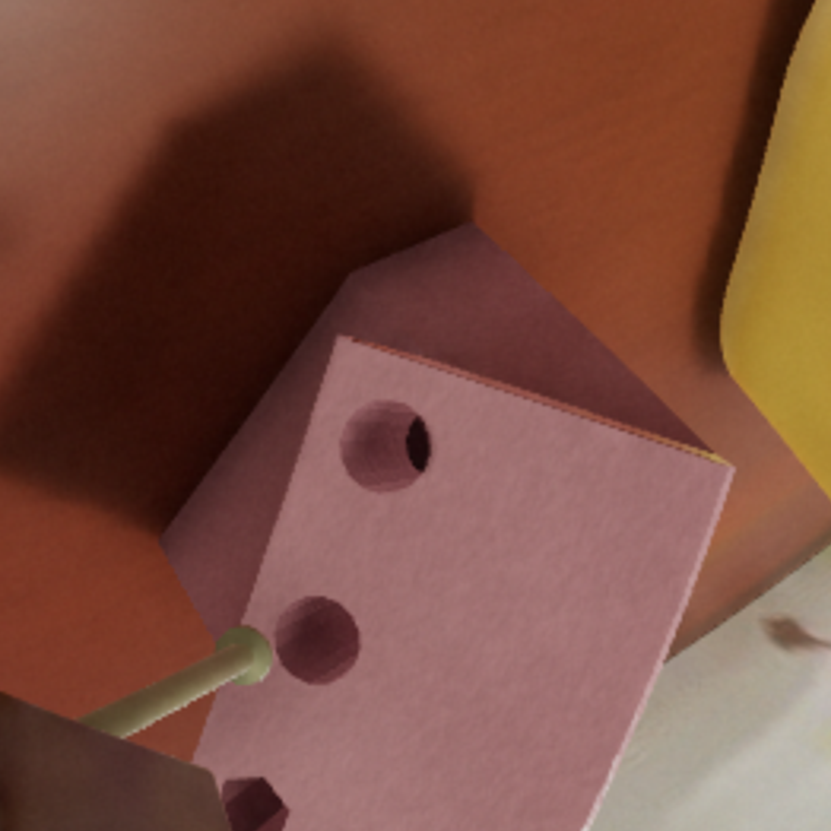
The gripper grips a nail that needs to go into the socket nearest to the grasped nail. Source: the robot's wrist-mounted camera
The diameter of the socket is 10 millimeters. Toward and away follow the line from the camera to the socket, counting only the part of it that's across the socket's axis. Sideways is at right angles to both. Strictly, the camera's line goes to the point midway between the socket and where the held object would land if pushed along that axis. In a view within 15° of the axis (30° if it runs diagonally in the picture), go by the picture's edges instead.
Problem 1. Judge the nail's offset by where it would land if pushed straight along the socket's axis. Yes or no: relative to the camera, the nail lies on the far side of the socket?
Yes
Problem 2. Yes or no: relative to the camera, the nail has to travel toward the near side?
Yes
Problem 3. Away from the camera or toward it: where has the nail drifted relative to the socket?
Away from it
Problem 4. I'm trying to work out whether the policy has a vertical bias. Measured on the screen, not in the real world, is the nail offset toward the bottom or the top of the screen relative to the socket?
Top
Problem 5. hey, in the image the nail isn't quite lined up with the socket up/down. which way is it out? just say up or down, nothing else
up
